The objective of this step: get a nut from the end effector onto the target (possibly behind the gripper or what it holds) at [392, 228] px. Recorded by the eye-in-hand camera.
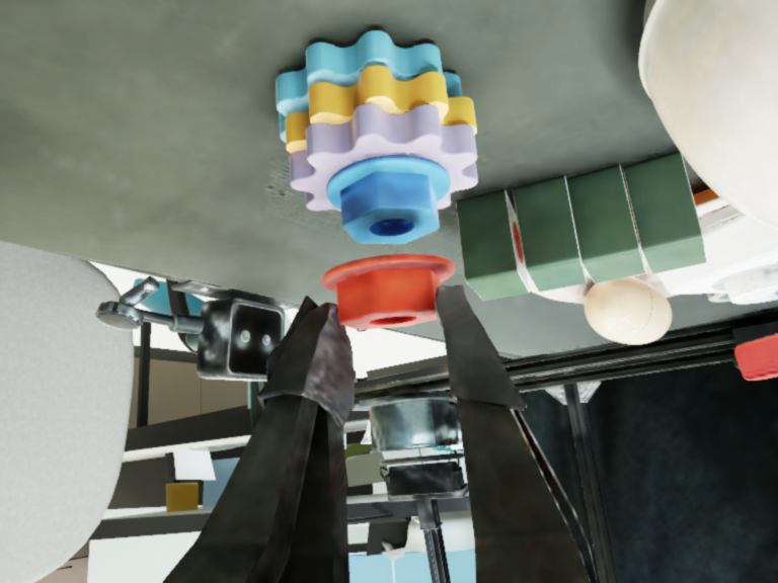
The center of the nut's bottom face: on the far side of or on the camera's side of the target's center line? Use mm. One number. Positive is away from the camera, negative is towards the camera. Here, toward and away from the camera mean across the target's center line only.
-4

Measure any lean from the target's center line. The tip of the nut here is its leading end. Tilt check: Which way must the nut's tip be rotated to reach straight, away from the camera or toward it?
The tip must be rotated 5.1° away from the camera.

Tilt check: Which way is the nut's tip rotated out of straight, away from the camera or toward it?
The tip is rotated 5.1° toward the camera.

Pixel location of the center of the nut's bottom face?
[387, 271]

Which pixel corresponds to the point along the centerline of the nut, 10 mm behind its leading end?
[391, 309]

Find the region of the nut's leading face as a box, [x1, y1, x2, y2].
[321, 252, 454, 286]

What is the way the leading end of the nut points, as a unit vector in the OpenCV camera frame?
[-0.10, -0.97, 0.20]

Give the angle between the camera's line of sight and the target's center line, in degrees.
67.1

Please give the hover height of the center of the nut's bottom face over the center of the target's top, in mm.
13

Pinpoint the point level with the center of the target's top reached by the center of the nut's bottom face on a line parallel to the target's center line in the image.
[383, 223]

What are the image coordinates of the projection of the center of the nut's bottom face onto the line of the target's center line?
[396, 275]
